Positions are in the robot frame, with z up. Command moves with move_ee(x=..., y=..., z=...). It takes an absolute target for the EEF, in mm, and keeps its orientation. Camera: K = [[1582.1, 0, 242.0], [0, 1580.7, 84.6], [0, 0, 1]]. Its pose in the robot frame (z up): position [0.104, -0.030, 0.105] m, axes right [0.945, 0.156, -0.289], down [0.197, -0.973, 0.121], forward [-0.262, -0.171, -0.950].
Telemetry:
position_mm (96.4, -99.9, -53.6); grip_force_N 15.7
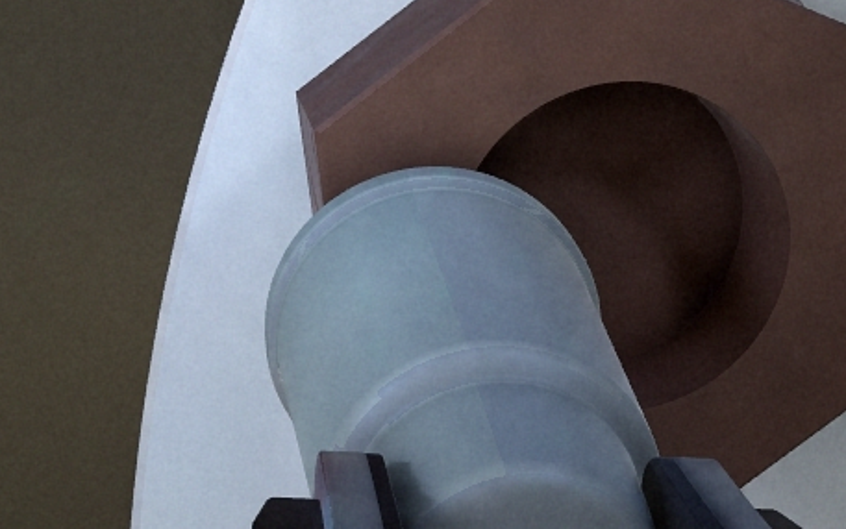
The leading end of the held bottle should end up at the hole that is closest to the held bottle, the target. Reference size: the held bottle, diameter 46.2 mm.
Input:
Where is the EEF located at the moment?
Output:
(96.4, -99.9, -53.6)

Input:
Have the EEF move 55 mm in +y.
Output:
move_ee(x=96.4, y=-44.9, z=-53.6)
